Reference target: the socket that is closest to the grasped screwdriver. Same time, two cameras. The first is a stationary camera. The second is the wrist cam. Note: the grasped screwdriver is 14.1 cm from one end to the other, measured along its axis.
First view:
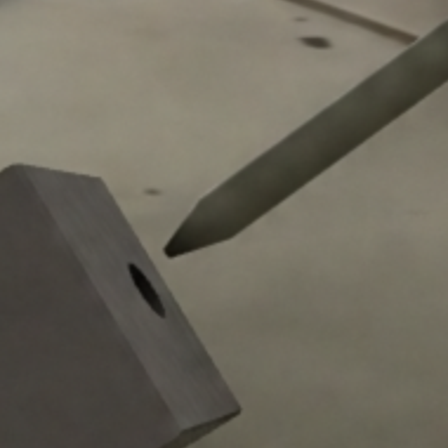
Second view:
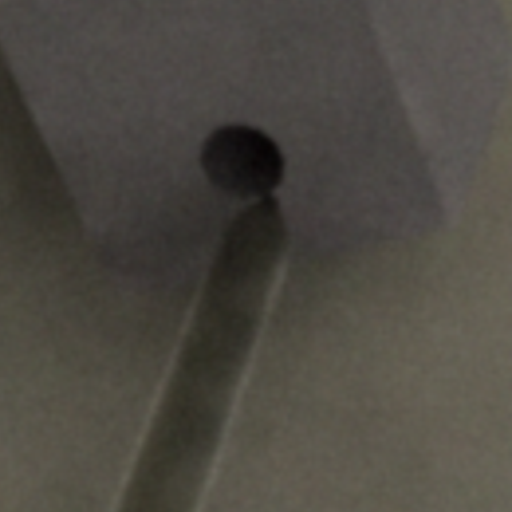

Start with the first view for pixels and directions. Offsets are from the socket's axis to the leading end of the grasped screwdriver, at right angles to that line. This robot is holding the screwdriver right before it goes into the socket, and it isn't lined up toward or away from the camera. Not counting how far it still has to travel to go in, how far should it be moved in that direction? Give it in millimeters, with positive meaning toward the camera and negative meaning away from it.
+2.3 mm
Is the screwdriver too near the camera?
No
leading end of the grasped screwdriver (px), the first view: (166, 253)
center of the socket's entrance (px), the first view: (146, 290)
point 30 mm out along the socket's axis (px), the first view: (413, 127)
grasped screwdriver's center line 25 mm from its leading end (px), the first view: (374, 103)
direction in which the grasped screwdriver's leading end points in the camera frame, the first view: [-0.81, 0.59, -0.01]
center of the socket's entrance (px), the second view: (242, 162)
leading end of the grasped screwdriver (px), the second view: (270, 201)
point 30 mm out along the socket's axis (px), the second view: (125, 400)
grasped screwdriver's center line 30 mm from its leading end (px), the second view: (185, 433)
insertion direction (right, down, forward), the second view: [0.28, -0.61, 0.74]
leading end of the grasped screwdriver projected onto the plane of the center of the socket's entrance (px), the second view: (280, 179)
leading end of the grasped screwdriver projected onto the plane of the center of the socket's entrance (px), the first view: (140, 270)
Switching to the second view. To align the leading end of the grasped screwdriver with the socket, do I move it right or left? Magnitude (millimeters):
left, 3.1 mm
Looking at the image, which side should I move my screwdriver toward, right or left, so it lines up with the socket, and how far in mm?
Left, 3.1 mm
